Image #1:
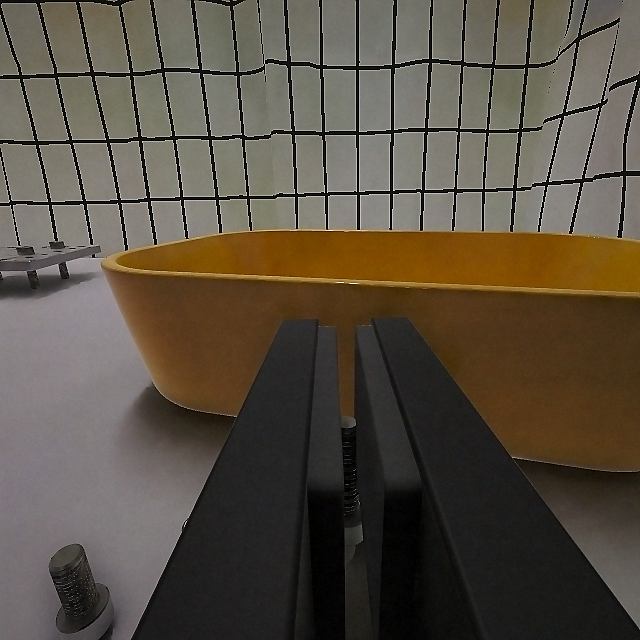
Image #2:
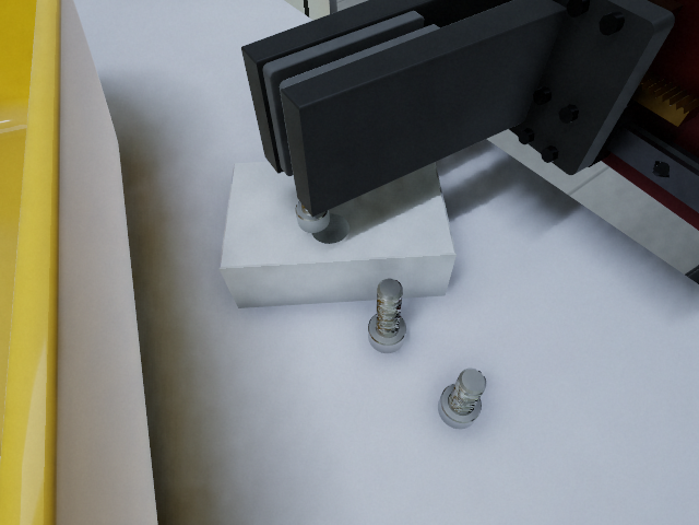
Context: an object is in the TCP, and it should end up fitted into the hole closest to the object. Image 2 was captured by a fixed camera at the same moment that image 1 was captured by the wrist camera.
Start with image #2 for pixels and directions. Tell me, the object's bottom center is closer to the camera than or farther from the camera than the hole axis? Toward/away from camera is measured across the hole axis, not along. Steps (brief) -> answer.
Image #2: bottom at (313, 221), hole at (330, 228)
Image #1: bottom at (347, 528), hole at (329, 544)
Let g be the gap along the axis, d the offset away from image #2's camera, and s the offset to the right in image #2
s ≈ -4.0 mm
In image #2 it looks 2.3 mm out along the axis: 0.63 g + 0.77 d + 0.02 s = 2.3
In image #1 it looks 2.9 mm out along the axis: 0.61 g - 0.33 d - 0.72 s = 2.9
Solving: g = 1.2 mm, d = 2.1 mm
So: Farther

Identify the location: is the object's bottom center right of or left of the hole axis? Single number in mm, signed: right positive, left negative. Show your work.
Bottom at (313, 221), hole at (330, 228)
Gap along the axis ≈ 1.2 mm
Pushed straight in, it lands at (314, 224)
Its miss has a component of 15.2 px left
Scale that way ≈ 3.76 px/mm
Offset = 15.2 / 3.76 = 4.0 mm
So: -4.0

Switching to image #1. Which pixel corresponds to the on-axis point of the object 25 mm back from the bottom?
(346, 426)

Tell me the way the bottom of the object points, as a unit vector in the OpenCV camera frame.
[0.03, 0.95, 0.32]

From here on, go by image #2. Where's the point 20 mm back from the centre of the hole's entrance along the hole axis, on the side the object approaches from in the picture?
(324, 172)

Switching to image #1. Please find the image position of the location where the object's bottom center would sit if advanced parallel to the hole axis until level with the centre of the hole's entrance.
(347, 532)

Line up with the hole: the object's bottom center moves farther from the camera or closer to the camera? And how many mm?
Closer, 2.9 mm

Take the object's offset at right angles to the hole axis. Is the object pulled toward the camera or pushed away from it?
pushed
